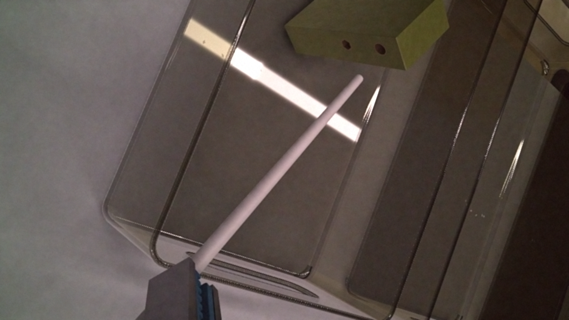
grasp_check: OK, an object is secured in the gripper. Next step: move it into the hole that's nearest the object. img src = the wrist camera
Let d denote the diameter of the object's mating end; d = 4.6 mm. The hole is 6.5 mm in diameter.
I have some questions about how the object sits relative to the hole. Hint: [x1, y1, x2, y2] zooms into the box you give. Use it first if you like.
[310, 10, 430, 130]
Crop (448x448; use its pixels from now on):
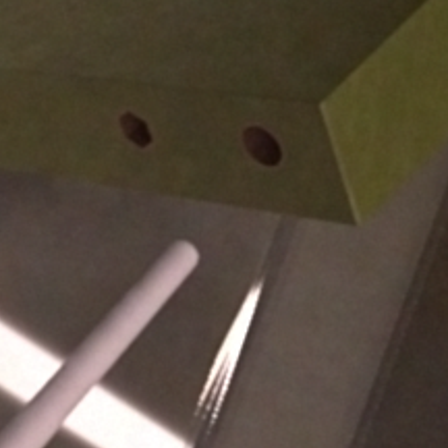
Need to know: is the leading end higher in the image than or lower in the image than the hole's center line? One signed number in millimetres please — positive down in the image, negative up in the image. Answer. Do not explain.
3.0
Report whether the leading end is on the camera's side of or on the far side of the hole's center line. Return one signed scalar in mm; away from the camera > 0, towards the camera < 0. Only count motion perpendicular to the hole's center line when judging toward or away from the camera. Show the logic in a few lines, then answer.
Leading end at (187, 250), hole at (262, 146)
Gap along the axis ≈ 21.0 mm
Pushed straight in, it lands at (283, 156)
Its miss has a component of 9.0 px towards the camera
Scale that way ≈ 4.56 px/mm
Offset = 9.0 / 4.56 = 2.0 mm
Answer: -2.0
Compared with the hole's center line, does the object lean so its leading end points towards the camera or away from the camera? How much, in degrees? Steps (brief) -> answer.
Leading end at (187, 250)
30 mm back along its center line: (65, 390)
If it were straight, that would be at (39, 394)
The difference has a component of 18.1 px towards the camera
At about 3.69 px/mm, that's 18.1 / 3.69 = 4.9 mm
Its tail end leans asin(4.9 / 30) = 9° that way, so its leading end points away from the camera
Answer: 9 degrees away
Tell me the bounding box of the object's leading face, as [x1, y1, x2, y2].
[173, 236, 201, 263]
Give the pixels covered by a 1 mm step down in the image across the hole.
7.4
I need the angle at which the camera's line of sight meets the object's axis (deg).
48
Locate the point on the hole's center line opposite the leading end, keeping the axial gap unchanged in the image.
(165, 239)
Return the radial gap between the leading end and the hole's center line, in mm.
3.6
